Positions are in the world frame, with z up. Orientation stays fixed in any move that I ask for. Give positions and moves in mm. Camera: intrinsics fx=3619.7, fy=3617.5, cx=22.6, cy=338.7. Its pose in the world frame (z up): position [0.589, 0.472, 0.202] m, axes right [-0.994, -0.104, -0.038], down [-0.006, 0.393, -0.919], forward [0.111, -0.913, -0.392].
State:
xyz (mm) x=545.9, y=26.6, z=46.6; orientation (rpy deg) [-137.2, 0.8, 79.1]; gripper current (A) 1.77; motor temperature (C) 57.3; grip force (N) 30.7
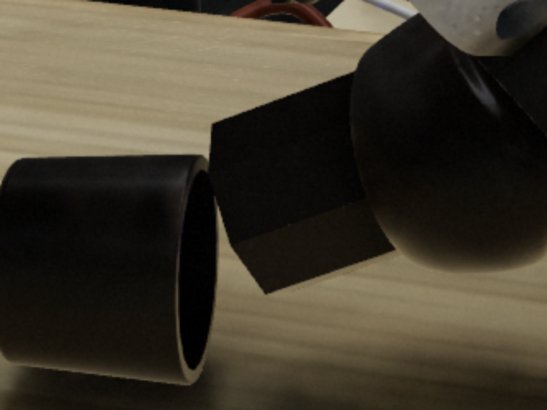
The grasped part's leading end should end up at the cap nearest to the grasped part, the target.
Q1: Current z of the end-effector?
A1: 46.6
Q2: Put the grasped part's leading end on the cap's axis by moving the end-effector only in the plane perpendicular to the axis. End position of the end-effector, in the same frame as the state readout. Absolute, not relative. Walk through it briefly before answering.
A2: Now at x=545.9, y=26.6, z=46.6
Move by x=0.4, y=3.5, z=-8.0
x: 545.9 + 0.4 = 546.3
y: 26.6 + 3.5 = 30.1
z: 46.6 - 8.0 = 38.6
So: x=546.3, y=30.1, z=38.6
